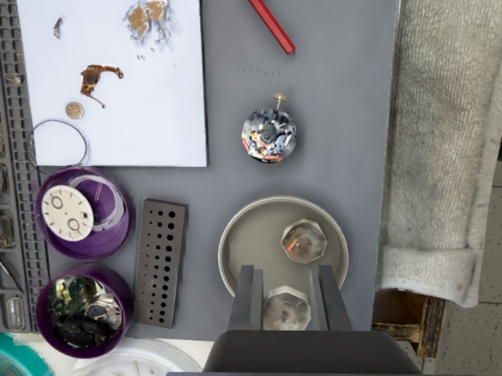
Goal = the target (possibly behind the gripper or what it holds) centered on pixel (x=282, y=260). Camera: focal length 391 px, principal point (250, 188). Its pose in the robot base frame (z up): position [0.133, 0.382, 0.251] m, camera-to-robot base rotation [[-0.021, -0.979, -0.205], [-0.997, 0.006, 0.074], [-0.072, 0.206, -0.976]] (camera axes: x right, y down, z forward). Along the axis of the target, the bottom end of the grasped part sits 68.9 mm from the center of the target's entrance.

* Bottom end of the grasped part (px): (285, 308)
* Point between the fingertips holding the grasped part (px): (286, 285)
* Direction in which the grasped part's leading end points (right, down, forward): [0.05, -0.28, 0.96]
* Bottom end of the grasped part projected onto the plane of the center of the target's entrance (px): (283, 241)

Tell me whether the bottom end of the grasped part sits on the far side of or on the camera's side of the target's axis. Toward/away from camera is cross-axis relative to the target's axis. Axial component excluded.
Camera's side

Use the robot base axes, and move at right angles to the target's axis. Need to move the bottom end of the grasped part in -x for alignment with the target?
Yes

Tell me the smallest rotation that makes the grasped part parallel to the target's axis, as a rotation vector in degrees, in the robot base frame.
[-1, 4, 0]

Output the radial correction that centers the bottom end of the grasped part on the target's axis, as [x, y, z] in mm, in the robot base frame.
[-10.4, 0.7, 0.0]

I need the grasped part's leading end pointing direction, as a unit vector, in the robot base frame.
[0.07, 0.02, -1.00]
